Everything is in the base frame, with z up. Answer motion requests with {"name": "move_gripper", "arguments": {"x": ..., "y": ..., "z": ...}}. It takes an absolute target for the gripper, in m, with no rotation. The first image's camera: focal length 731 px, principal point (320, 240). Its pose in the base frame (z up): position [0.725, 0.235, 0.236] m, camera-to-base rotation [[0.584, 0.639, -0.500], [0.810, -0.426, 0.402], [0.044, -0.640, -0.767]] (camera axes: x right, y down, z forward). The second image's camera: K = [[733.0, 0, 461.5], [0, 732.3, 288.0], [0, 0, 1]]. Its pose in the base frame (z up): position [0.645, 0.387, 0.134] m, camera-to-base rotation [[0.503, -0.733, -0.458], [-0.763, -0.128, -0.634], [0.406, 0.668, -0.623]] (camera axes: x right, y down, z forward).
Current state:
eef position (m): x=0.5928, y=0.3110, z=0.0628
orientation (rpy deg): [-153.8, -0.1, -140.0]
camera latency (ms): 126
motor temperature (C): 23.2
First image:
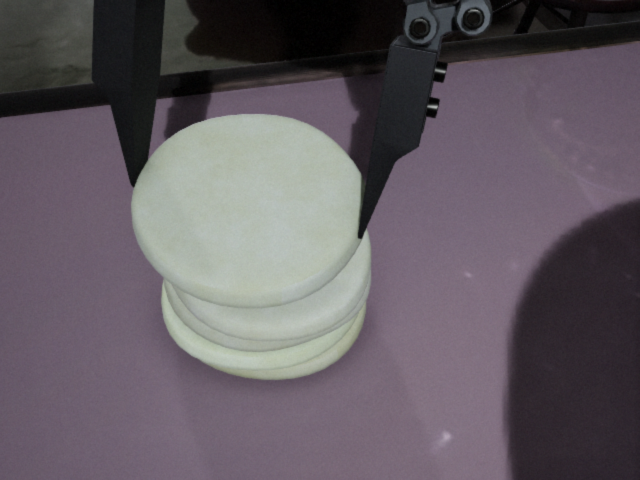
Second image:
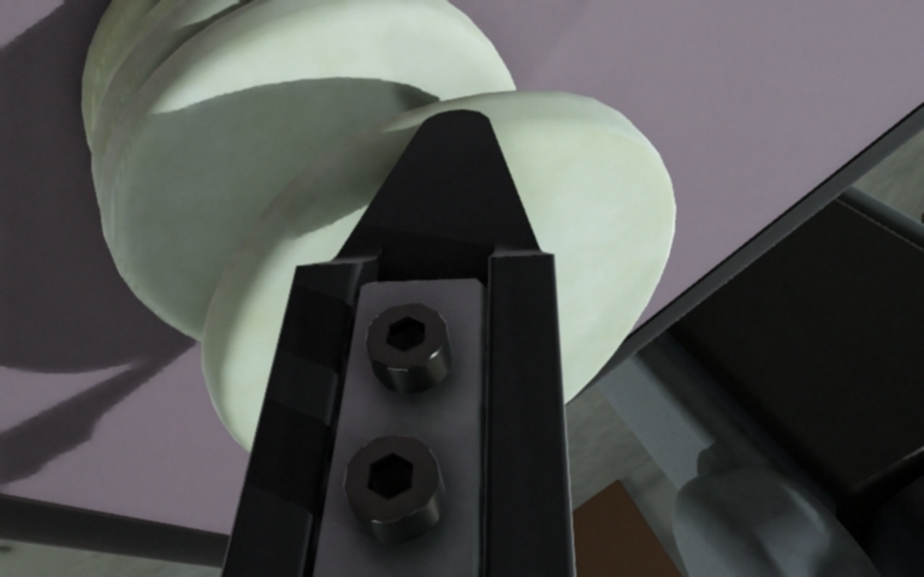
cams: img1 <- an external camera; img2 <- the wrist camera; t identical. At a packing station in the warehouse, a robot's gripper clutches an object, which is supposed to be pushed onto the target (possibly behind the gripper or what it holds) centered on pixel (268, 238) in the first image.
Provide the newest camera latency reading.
126 ms

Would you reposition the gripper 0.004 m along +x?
{"name": "move_gripper", "arguments": {"x": 0.5968, "y": 0.3110, "z": 0.0628}}

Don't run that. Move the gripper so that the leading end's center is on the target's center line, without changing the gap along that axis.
{"name": "move_gripper", "arguments": {"x": 0.5900, "y": 0.3193, "z": 0.0628}}
